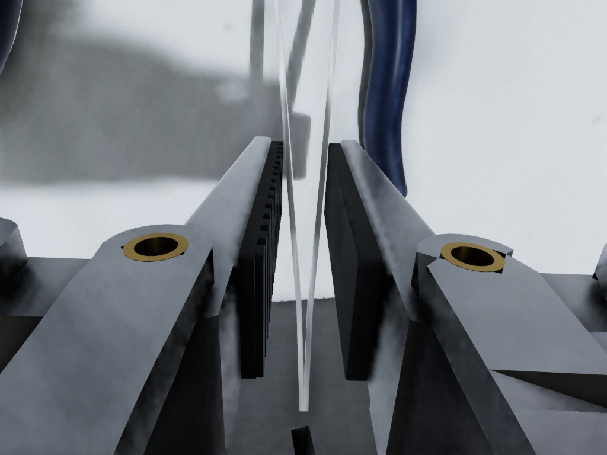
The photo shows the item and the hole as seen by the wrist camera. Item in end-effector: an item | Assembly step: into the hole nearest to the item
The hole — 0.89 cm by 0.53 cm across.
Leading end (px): (303, 405)
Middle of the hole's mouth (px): (302, 440)
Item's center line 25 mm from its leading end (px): (304, 323)
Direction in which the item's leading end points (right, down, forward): [-0.01, 0.99, 0.17]
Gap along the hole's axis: 3 mm
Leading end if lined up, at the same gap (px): (303, 433)
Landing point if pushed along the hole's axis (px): (303, 412)
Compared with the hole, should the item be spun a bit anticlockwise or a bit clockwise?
anticlockwise
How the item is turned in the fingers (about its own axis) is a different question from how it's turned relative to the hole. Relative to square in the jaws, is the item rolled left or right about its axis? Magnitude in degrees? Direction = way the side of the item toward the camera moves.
1.2 deg left
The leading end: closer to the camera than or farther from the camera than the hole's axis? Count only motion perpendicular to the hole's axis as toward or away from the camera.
Farther
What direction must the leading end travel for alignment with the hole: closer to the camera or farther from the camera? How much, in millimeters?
9 mm closer
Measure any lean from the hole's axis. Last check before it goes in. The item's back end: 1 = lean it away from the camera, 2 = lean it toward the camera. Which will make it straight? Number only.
2
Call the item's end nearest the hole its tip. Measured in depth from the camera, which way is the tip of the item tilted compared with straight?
Toward the camera
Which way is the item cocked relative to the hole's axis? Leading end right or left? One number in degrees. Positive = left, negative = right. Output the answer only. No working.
-4.8
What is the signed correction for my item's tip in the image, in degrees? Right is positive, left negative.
-4.8°
